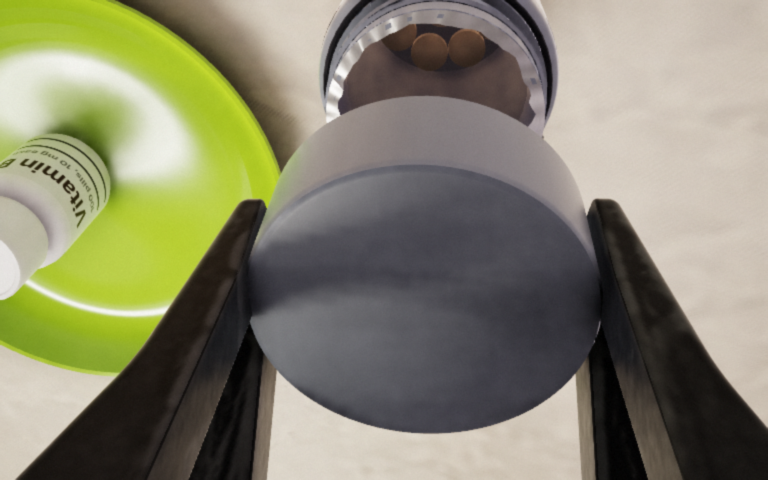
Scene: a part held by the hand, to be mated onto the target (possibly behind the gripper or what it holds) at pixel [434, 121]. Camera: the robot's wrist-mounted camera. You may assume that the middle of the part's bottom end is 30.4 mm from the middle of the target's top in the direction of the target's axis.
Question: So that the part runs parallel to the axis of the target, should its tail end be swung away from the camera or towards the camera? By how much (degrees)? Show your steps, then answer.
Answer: If it were straight, the part would be seen about 31° from end-on
It's seen about 36° from end-on
Its tail end leans 36 - 31 = 5° away from the camera, so its leading end points towards the camera
Final answer: Towards, 5°
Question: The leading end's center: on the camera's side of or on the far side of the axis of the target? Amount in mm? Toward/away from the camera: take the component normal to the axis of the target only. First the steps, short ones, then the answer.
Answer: Leading end at [424, 241], target at [434, 121]
Gap along the axis ≈ 30.4 mm
Pushed straight on, it lands at [431, 159]
Its miss has a component of 38.5 px away from the camera
Scale that way ≈ 4.93 px/mm
Offset = 38.5 / 4.93 = 7.8 mm
Final answer: Far side, 7.8 mm
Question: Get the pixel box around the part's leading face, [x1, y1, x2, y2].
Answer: [269, 96, 586, 354]
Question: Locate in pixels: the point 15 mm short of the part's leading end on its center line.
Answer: [420, 304]
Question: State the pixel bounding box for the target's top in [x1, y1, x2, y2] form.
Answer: [325, 10, 546, 217]
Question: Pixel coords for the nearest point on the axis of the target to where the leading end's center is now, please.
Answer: [428, 196]
